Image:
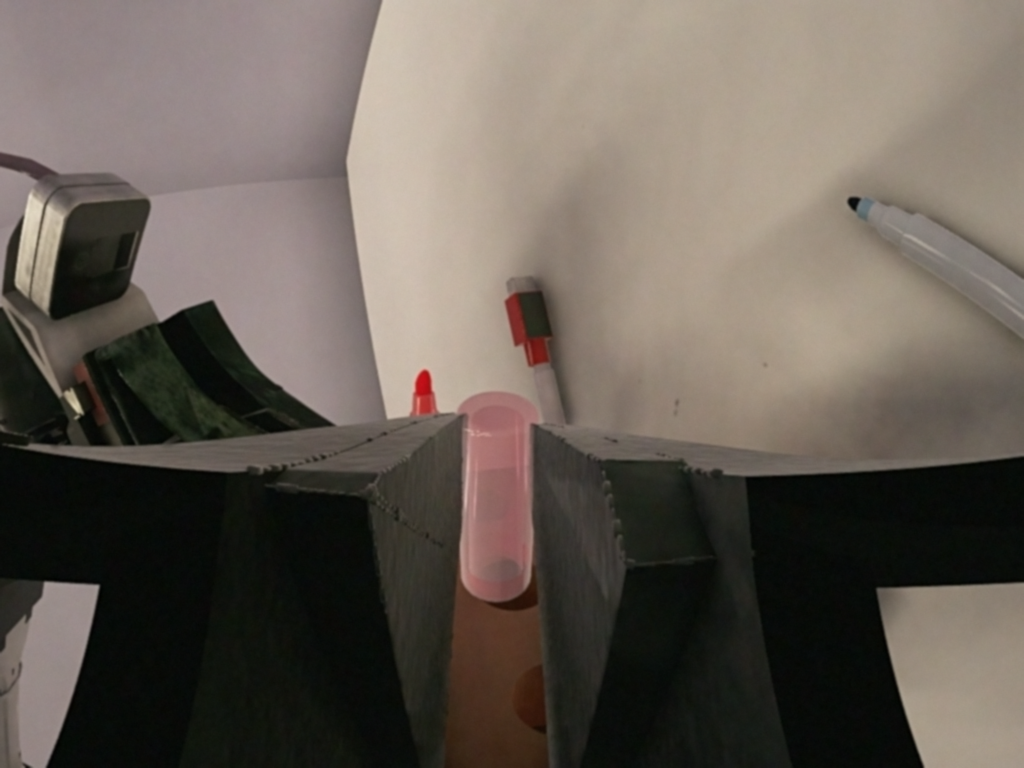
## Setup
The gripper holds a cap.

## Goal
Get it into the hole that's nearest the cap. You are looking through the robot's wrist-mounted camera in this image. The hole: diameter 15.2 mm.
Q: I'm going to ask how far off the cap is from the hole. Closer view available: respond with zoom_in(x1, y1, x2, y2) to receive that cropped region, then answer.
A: zoom_in(380, 320, 730, 670)
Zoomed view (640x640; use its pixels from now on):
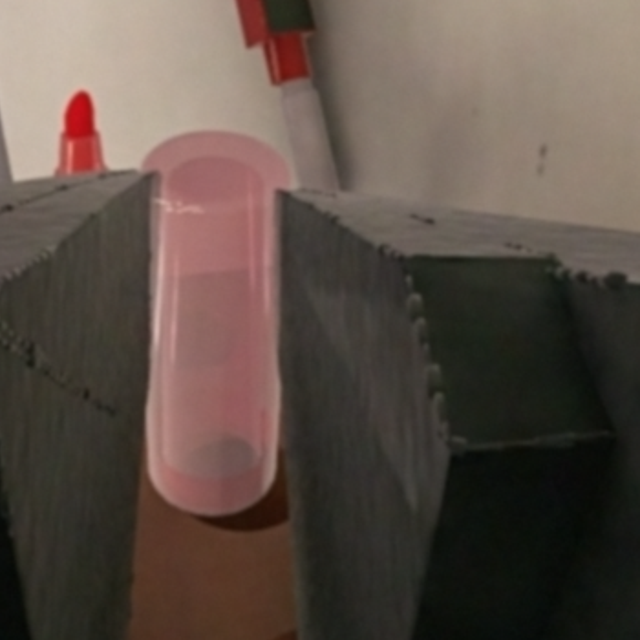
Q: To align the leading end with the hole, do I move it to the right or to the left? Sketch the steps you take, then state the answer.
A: Leading end at (212,466), hole at (242,482)
Gap along the axis ≈ 2.6 mm
Pushed straight in, it lands at (211,483)
Its miss has a component of 30.4 px to the left
Scale that way ≈ 9.03 px/mm
Offset = 30.4 / 9.03 = 3.4 mm
=> Right
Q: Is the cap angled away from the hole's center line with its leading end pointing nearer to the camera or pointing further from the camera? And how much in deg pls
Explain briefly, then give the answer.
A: If it were straight, the cap would be seen about 47° from end-on
It's seen about 39° from end-on
Its tail end leans 47 - 39 = 8° nearer to the camera, so its leading end points further from the camera
=> Further, 8 deg
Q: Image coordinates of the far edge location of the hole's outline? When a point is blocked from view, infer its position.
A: (242,438)
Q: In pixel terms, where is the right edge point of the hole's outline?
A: (310,483)
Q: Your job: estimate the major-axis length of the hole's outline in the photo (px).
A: 137 px
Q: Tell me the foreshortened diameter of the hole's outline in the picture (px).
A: 93 px
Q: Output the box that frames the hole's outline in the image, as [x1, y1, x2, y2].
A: [173, 438, 310, 531]
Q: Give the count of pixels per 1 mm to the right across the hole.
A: 9.0
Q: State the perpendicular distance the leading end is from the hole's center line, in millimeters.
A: 3.4 mm
